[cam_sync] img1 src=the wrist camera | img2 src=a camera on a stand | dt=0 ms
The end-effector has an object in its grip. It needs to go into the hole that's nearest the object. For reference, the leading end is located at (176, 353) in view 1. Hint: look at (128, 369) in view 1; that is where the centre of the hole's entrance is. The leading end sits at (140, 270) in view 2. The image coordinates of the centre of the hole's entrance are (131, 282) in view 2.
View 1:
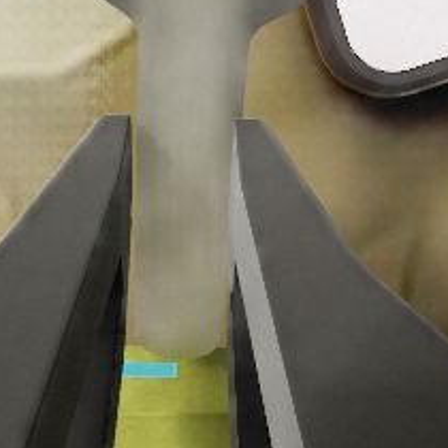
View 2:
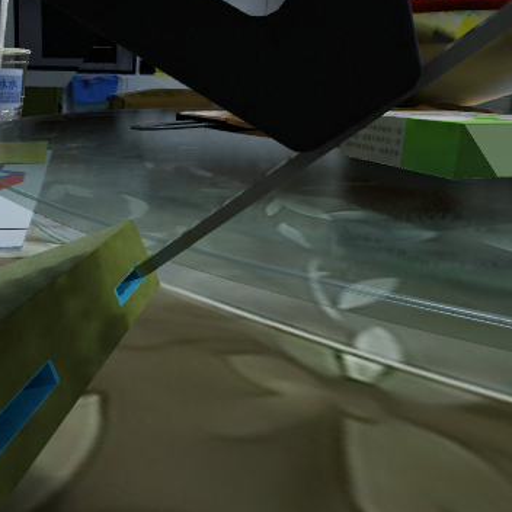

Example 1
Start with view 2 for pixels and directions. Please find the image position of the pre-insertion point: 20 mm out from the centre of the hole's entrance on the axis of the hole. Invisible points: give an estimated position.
(242, 248)
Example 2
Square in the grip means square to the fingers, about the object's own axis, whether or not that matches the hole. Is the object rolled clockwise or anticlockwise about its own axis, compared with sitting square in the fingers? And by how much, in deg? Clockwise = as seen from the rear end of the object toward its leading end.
3 degrees clockwise
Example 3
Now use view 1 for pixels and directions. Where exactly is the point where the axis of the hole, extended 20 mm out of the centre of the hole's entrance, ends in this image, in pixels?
(127, 249)
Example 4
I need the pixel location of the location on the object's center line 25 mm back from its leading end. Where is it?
(182, 230)
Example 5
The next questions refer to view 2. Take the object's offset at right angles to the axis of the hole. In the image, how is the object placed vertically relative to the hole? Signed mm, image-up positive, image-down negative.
+1.4 mm
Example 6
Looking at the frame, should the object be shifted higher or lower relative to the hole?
Lower
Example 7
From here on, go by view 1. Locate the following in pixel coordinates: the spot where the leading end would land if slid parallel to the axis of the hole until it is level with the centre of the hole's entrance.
(175, 385)
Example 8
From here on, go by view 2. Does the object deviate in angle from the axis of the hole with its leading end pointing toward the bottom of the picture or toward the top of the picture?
down
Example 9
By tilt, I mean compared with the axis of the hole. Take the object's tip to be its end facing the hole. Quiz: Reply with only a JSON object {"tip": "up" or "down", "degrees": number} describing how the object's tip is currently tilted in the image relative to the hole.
{"tip": "down", "degrees": 15}
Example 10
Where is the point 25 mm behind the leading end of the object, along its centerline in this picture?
(277, 175)
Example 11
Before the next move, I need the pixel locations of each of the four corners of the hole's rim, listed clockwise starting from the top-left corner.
(139, 263), (144, 276), (122, 304), (115, 288)
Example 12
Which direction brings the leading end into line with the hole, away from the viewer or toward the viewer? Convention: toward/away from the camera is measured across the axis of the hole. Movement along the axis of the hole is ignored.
away
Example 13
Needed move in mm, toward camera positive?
-6.8 mm
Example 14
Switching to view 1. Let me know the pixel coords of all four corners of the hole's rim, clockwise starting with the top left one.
(85, 361), (172, 363), (172, 376), (84, 374)
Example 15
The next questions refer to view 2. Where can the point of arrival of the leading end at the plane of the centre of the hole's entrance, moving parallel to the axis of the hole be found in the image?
(110, 279)
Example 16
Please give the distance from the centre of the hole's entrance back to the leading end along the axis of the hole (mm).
5.6
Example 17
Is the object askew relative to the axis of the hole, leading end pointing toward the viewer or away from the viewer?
away
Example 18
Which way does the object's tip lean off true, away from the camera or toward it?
Away
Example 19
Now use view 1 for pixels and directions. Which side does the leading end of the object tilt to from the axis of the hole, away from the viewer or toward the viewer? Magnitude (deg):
16 degrees away
